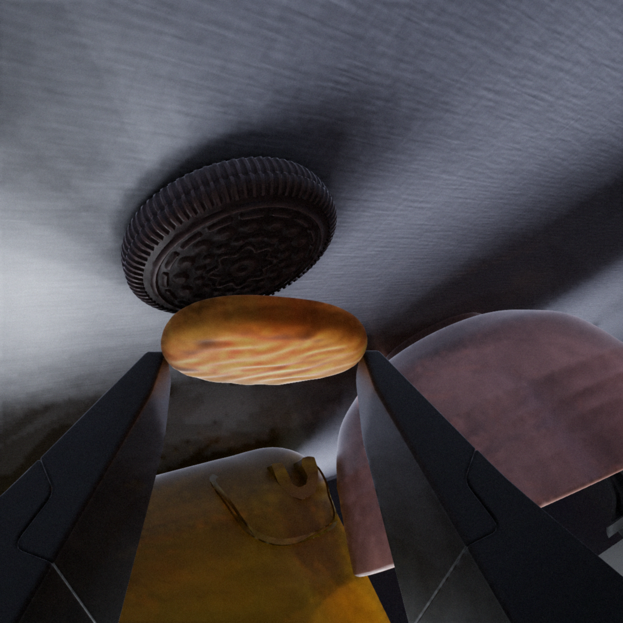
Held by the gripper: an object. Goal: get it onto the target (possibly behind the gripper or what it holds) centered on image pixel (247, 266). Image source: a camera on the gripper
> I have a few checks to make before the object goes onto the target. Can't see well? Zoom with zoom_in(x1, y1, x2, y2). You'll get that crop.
zoom_in(0, 130, 370, 500)
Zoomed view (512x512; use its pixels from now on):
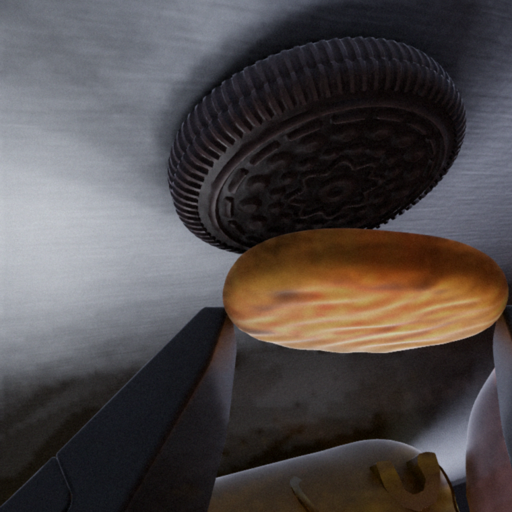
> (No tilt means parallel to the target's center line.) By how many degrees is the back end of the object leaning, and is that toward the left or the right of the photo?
20.5°, toward the left.
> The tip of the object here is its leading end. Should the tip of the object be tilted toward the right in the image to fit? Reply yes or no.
no
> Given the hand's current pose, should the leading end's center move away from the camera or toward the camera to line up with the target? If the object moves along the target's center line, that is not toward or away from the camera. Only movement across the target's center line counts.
toward
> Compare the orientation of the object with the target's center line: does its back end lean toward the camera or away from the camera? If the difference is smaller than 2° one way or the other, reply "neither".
neither
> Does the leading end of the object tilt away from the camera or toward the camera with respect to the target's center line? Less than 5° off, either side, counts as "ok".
ok
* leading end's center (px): [365, 278]
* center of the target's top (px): [342, 189]
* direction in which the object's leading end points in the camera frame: [-0.04, -0.93, 0.38]
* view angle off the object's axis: 70.0°
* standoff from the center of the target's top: 9 mm
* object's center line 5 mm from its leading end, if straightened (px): [376, 306]
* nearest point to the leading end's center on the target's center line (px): [364, 241]
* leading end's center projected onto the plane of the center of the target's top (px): [345, 230]
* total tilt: 20.5°
